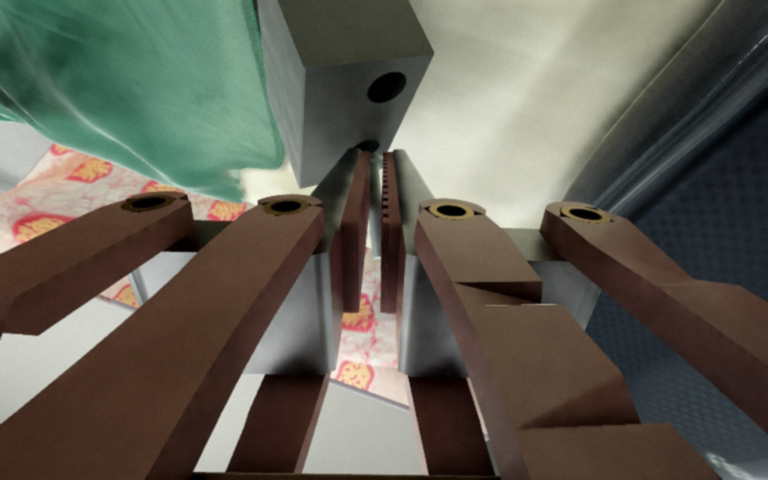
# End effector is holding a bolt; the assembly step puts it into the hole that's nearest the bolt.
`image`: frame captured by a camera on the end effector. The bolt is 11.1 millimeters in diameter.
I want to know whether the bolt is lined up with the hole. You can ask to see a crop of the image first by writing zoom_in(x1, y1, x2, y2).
zoom_in(290, 80, 470, 260)
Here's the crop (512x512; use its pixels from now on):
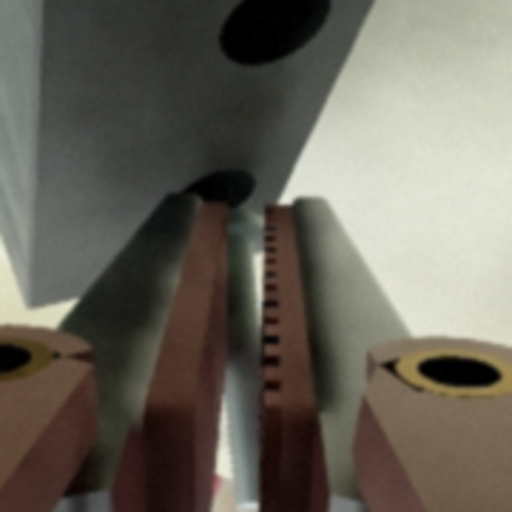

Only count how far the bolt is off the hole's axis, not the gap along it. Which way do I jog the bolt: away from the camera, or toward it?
away

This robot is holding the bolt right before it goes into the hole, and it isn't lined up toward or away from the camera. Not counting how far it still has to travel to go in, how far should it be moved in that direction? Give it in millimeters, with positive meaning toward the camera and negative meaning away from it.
-2.3 mm

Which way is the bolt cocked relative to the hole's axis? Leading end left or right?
Right

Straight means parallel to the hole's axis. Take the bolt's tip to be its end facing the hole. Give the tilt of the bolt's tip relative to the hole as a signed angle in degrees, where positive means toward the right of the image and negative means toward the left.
+15°

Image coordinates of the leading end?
(226, 218)

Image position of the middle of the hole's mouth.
(213, 197)

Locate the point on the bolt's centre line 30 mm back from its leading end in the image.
(252, 447)

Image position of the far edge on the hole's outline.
(221, 216)

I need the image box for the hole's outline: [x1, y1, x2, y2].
[170, 169, 255, 223]

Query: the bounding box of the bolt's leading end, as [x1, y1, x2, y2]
[187, 199, 264, 236]

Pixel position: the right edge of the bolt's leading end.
(265, 211)

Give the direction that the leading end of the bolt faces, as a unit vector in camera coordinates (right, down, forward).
[-0.12, -0.97, 0.20]

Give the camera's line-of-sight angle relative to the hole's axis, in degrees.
63 degrees

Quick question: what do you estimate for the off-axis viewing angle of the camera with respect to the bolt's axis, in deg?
64 degrees

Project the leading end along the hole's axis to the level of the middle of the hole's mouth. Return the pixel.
(213, 187)

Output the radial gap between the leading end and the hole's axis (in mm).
2.4 mm
